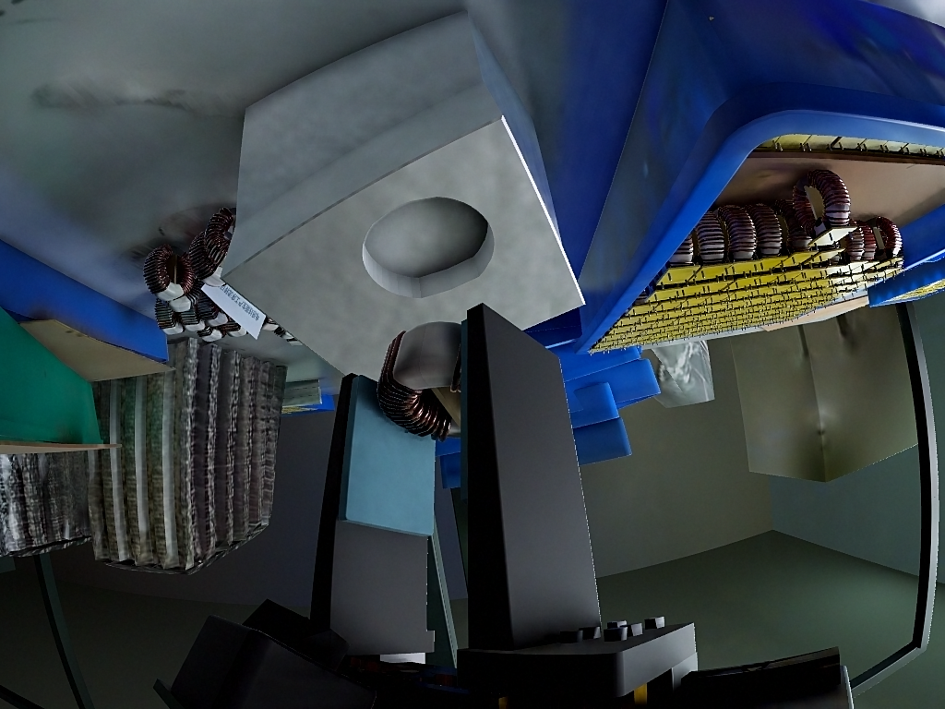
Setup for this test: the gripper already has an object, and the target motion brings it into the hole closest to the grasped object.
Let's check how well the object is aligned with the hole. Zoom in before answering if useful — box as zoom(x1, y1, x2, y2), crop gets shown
zoom(240, 140, 630, 530)
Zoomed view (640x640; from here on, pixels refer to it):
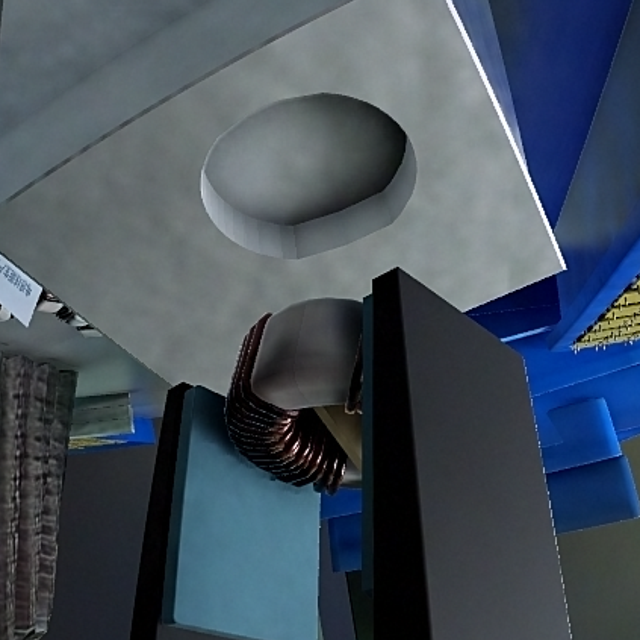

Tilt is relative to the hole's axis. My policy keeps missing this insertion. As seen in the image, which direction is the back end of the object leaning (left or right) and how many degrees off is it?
Left, 15 degrees

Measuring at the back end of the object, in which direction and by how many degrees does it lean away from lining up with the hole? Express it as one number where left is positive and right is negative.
+15°

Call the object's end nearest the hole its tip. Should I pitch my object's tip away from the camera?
No.

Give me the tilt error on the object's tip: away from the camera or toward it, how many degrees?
Away from the camera, 2°

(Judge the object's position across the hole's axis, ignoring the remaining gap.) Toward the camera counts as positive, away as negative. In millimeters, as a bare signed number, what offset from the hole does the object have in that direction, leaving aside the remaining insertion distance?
-4.8

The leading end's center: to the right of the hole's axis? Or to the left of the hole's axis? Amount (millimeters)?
right, 2.5 mm

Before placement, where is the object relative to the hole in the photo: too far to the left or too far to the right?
It's too far to the right.
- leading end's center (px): (354, 359)
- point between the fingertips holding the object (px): (337, 379)
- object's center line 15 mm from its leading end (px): (343, 439)
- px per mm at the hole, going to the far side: 4.0
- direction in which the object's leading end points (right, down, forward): [0.10, -0.79, 0.61]
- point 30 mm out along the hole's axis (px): (329, 302)
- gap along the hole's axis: 38.8 mm
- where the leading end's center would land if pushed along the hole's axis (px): (325, 199)
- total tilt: 15°
